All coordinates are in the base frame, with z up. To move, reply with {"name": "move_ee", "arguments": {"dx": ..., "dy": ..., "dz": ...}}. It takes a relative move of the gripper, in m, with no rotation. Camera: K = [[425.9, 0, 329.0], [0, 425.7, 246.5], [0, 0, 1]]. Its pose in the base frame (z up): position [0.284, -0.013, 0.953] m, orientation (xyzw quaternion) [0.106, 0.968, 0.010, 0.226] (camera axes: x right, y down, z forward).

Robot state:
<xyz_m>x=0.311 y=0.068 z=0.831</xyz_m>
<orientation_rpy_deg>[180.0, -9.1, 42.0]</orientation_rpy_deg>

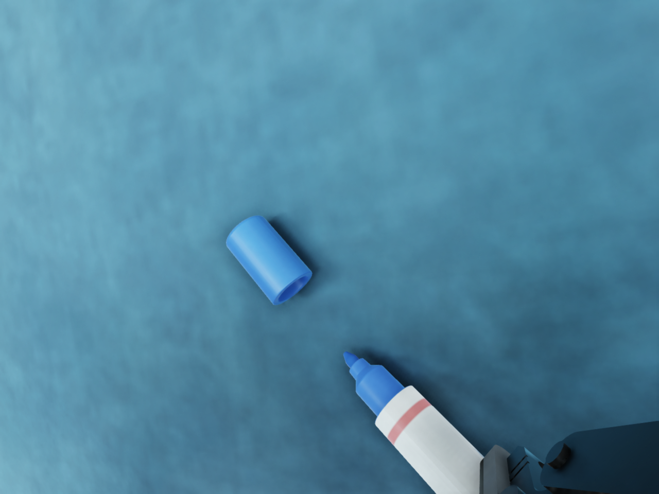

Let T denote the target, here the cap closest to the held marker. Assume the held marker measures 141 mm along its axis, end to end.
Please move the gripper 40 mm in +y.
{"name": "move_ee", "arguments": {"dx": 0.000, "dy": 0.040, "dz": 0.000}}
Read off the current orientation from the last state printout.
[180.0, -9.1, 42.0]
